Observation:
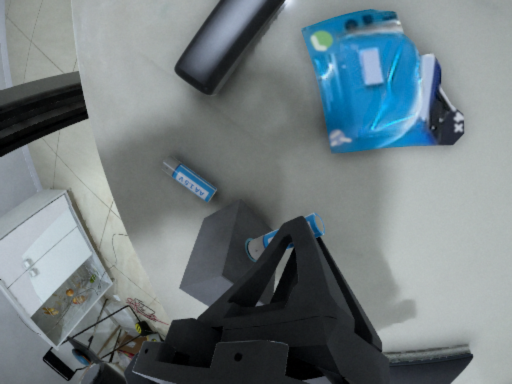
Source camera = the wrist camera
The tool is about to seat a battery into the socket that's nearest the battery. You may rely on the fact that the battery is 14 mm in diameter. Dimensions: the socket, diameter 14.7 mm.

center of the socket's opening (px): (253, 250)
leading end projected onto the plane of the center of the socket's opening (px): (246, 253)
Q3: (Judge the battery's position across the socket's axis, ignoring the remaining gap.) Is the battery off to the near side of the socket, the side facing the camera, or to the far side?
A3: near
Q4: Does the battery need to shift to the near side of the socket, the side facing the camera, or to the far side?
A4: far
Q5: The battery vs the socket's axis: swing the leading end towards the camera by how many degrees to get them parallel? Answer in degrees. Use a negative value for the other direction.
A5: 1
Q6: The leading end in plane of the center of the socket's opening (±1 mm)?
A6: no
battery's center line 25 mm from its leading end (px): (284, 238)
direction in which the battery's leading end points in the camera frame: [-0.76, 0.42, 0.49]
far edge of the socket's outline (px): (258, 248)
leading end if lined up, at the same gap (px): (260, 247)
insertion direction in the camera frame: [-0.77, 0.42, 0.47]
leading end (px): (253, 251)
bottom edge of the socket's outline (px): (257, 259)
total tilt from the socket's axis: 1 degree
